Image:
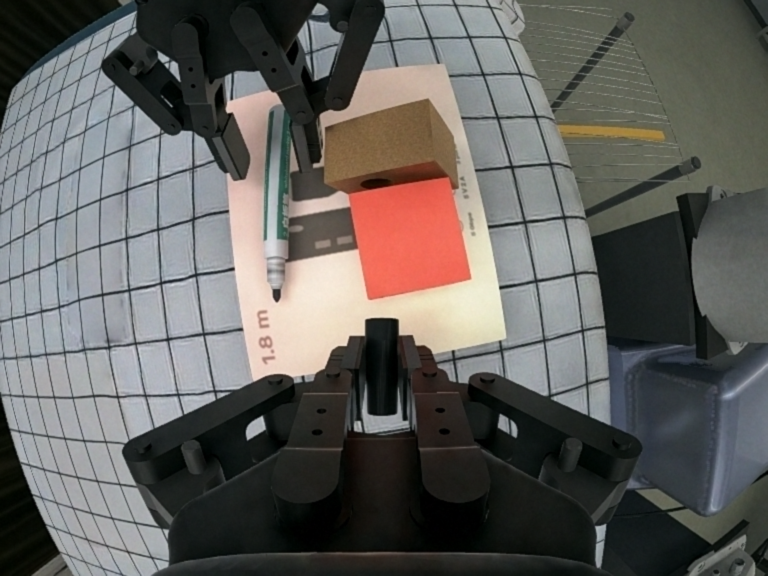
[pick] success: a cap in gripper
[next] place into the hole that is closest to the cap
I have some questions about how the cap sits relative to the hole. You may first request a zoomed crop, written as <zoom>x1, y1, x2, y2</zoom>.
<zoom>220, 90, 610, 480</zoom>
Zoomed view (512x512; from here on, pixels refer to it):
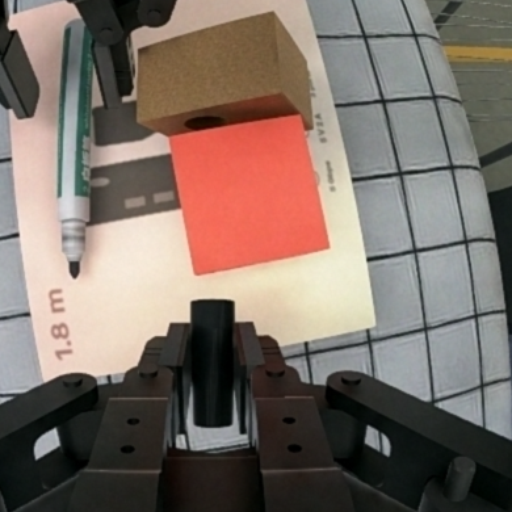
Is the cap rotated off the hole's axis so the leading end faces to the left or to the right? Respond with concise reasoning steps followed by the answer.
Leading end at (212, 301)
30 mm back along its center line: (212, 387)
If it were straight, that would be at (215, 385)
The difference has a component of 2.7 px to the left
At about 2.86 px/mm, that's 2.7 / 2.86 = 0.9 mm
Its back end leans asin(0.9 / 30) = 2° that way, so its leading end points to the right
=> right
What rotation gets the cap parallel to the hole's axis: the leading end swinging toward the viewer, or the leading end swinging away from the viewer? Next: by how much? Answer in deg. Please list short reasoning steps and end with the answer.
If it were straight, the cap would be seen about 93° from end-on
It's seen about 83° from end-on
Its back end leans 93 - 83 = 10° toward the viewer, so its leading end points away from the viewer
=> 10° toward
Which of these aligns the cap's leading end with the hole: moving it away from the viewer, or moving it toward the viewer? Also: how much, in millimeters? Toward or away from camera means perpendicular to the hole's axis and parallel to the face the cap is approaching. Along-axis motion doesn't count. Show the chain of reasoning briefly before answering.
Leading end at (212, 301), hole at (206, 123)
Gap along the axis ≈ 67.9 mm
Pushed straight in, it lands at (205, 115)
Its miss has a component of 8.5 px toward the viewer
Scale that way ≈ 0.88 px/mm
Offset = 8.5 / 0.88 = 9.7 mm
=> 9.7 mm away
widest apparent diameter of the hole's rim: 44 px
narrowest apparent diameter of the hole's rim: 14 px
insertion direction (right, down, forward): [-0.04, -1.00, 0.04]
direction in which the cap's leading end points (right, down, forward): [-0.01, -0.98, 0.21]
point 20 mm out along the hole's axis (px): (207, 173)
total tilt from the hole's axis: 10°
